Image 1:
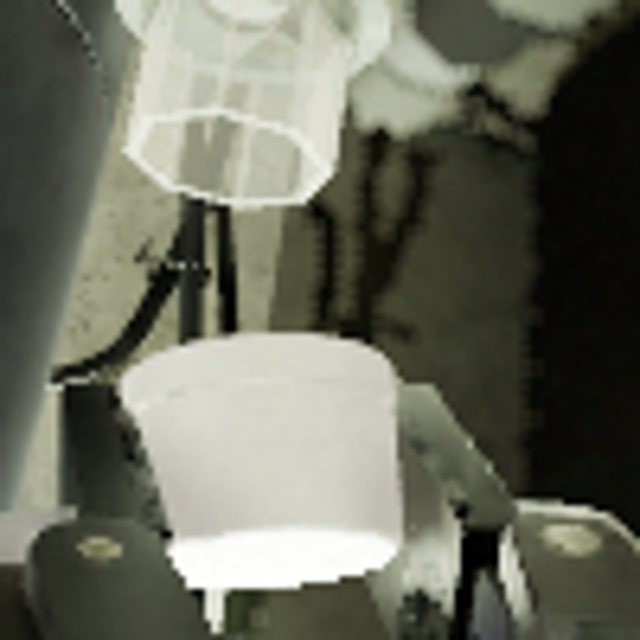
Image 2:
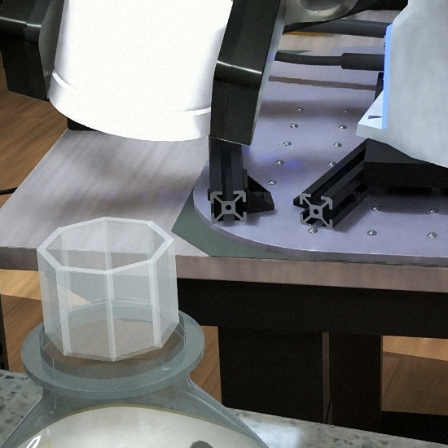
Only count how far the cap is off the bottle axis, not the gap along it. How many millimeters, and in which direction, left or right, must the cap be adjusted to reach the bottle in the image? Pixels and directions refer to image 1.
6.9 mm, left

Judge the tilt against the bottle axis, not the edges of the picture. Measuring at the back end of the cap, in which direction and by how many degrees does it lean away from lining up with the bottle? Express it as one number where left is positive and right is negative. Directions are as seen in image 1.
-12.4°

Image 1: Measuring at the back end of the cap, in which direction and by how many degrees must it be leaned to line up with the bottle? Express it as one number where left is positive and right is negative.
+12.4°

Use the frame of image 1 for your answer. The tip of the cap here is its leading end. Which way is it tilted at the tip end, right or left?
left
